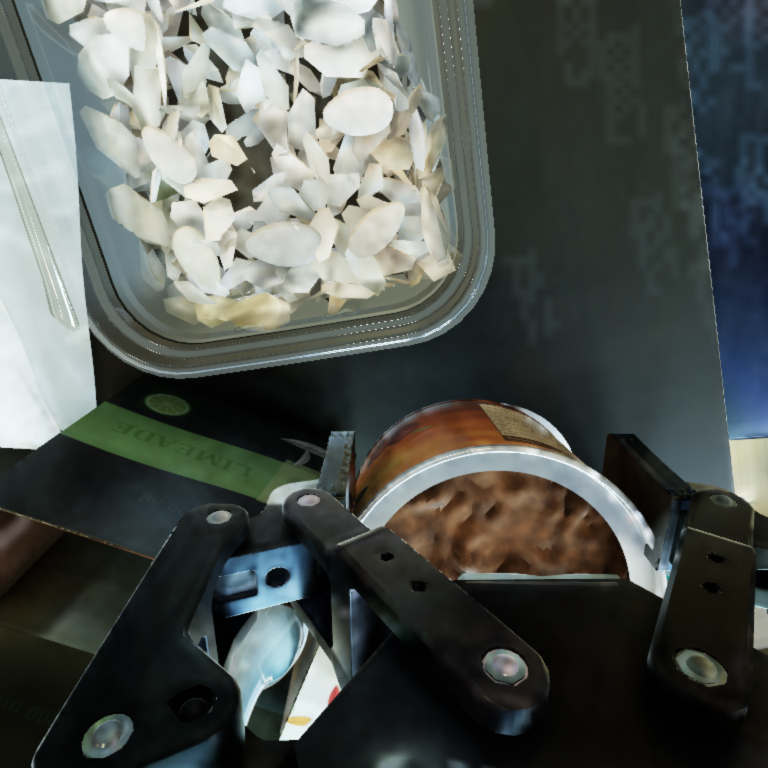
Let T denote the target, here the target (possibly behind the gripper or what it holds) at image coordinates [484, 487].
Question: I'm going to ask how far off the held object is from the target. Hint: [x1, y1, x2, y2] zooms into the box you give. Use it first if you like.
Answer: [240, 328, 680, 768]
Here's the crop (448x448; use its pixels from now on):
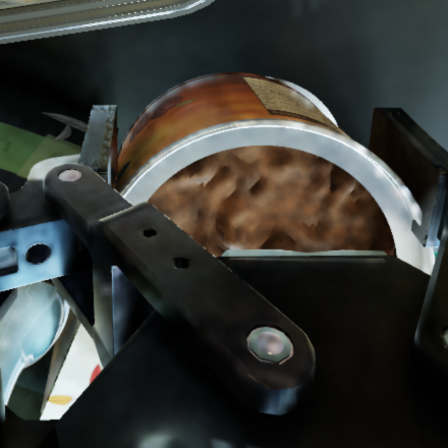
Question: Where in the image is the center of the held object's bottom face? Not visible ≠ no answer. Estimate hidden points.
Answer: (229, 186)
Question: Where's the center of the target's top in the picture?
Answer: (249, 162)
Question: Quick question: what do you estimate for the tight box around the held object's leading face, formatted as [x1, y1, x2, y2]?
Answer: [114, 73, 346, 290]
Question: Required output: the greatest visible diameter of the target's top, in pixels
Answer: 187 px
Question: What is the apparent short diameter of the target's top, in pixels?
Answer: 159 px
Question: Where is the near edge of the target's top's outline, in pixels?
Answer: (227, 78)
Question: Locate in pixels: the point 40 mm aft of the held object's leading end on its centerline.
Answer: (248, 242)
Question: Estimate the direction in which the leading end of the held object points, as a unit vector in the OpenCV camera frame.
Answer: [0.02, -0.17, 0.98]
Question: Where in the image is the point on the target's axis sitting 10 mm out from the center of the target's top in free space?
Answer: (253, 176)
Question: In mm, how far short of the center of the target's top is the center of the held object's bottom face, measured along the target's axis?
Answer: 12.5 mm
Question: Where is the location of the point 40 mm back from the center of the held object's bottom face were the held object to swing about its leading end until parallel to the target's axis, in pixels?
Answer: (247, 263)
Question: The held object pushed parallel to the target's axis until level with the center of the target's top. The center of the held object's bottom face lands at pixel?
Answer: (225, 167)
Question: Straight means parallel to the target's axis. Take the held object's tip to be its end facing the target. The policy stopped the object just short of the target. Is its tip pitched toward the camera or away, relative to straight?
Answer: Its tip is pitched away from the camera.
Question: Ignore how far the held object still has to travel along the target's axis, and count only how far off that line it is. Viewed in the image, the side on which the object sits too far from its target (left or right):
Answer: Left
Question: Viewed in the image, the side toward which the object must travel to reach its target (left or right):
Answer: Right
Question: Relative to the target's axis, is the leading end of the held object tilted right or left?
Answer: Left
